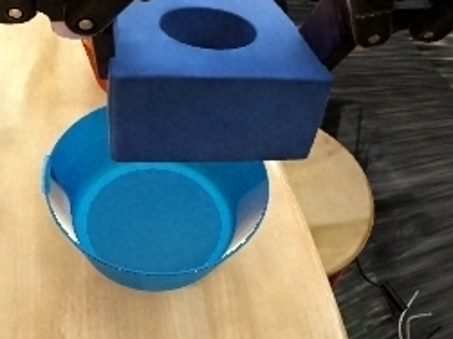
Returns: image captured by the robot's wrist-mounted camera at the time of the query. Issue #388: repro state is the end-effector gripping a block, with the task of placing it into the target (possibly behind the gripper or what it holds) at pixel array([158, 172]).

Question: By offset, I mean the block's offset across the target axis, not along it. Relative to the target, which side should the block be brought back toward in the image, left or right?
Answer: Left
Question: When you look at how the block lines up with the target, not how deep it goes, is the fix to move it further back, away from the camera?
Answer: Yes
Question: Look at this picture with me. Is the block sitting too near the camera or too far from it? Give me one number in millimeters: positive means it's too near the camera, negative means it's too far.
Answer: +3.8 mm
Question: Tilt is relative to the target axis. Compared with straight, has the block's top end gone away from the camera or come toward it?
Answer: Away
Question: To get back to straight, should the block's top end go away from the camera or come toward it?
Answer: Toward
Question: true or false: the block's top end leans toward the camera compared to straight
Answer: false
